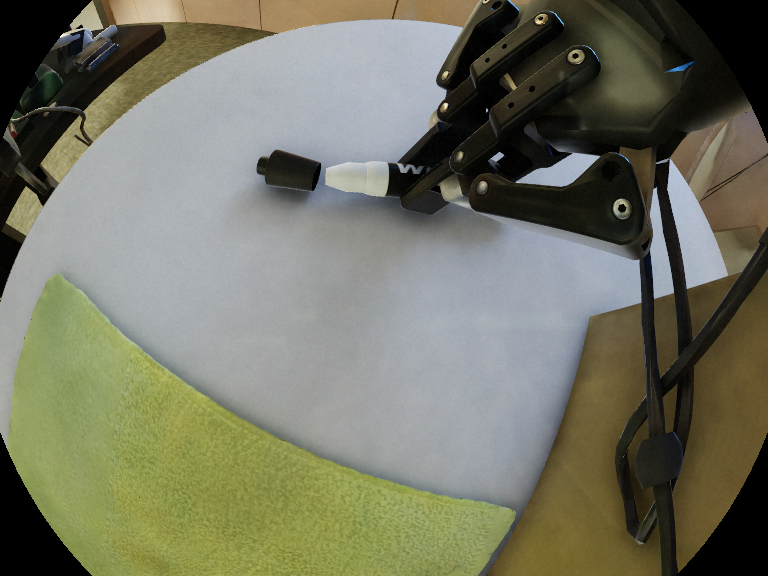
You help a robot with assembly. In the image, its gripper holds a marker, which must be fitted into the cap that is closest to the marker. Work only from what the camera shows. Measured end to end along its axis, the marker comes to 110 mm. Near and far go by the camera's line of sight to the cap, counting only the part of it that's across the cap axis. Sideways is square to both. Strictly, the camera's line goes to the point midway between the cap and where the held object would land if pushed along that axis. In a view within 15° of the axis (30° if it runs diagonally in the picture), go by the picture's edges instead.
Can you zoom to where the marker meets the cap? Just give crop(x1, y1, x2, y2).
crop(280, 100, 440, 260)
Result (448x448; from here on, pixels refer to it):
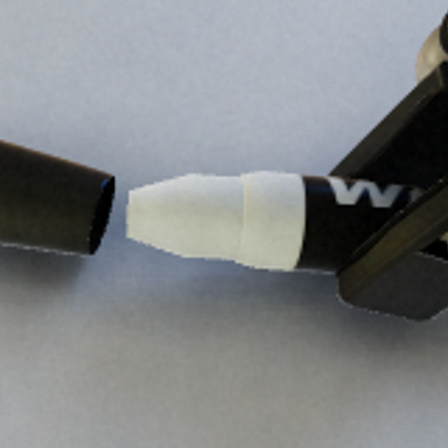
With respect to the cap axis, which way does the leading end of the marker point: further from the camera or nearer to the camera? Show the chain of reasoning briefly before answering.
If it were straight, the marker would be seen about 81° from end-on
It's seen about 91° from end-on
Its tail end leans 91 - 81 = 10° further from the camera, so its leading end points nearer to the camera
So: Nearer
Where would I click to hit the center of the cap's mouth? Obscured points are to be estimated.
[100, 215]
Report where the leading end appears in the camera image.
[128, 214]
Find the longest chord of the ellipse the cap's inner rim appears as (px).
82 px
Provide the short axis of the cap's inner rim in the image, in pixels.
15 px
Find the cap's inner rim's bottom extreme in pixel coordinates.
[89, 255]
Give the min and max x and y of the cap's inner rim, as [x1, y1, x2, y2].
[86, 175, 113, 254]
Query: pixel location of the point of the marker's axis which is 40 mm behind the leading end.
[355, 227]
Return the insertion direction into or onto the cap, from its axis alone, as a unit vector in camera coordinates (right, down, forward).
[-0.96, -0.25, -0.15]
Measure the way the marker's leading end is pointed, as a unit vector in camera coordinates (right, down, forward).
[-0.97, 0.01, -0.23]
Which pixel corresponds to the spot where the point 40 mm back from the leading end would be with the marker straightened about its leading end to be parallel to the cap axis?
[354, 277]
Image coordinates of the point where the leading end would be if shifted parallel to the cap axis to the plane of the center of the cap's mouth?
[98, 206]
